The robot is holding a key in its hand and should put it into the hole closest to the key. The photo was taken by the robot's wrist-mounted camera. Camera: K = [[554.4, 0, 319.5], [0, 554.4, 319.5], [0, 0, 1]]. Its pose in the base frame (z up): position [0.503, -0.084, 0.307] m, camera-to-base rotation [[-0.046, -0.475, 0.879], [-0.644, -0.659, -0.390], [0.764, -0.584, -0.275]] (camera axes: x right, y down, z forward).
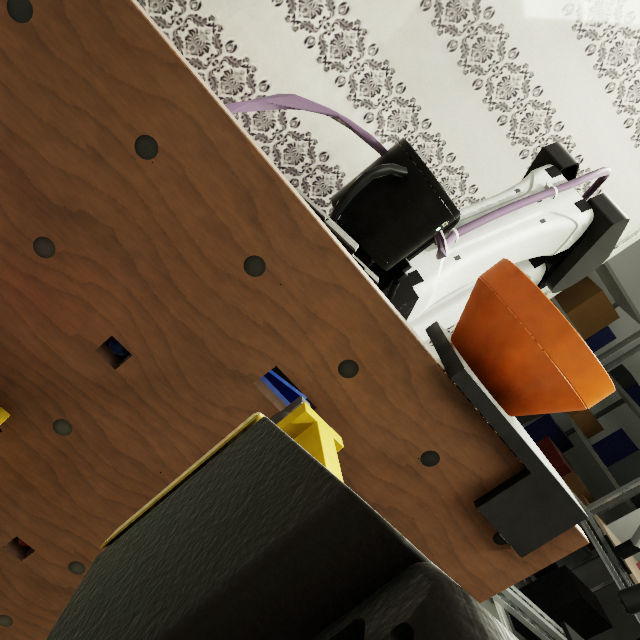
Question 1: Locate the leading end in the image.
[283, 417]
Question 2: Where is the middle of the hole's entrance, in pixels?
[285, 395]
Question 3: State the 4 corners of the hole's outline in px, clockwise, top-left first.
[253, 383], [276, 366], [316, 407], [293, 423]
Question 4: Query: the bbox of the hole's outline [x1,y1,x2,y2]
[253, 366, 316, 423]
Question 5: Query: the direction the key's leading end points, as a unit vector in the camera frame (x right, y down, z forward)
[-0.11, -0.36, 0.93]
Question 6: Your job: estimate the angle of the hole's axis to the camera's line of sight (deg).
29.9°
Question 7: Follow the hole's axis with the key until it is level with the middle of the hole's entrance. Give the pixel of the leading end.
[287, 387]
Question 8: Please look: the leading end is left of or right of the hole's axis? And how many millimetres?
Right, 0.4 mm
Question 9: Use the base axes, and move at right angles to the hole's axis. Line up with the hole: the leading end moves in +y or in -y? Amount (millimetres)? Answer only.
-y, 1.5 mm
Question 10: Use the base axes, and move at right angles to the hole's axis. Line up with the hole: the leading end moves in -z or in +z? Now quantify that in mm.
-z, 2.4 mm
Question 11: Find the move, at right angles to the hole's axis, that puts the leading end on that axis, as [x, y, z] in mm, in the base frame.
[-0.3, -1.5, -2.4]
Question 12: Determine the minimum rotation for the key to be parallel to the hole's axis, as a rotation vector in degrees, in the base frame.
[-1, -6, -4]
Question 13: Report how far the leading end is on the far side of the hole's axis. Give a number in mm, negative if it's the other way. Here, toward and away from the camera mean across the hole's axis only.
-2.8
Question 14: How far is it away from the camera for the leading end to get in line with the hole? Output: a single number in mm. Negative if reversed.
2.8
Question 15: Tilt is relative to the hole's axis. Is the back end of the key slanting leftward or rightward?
It slants rightward.
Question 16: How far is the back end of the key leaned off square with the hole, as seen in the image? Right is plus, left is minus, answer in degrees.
7.1°
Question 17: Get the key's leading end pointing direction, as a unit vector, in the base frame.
[0.99, -0.06, -0.13]
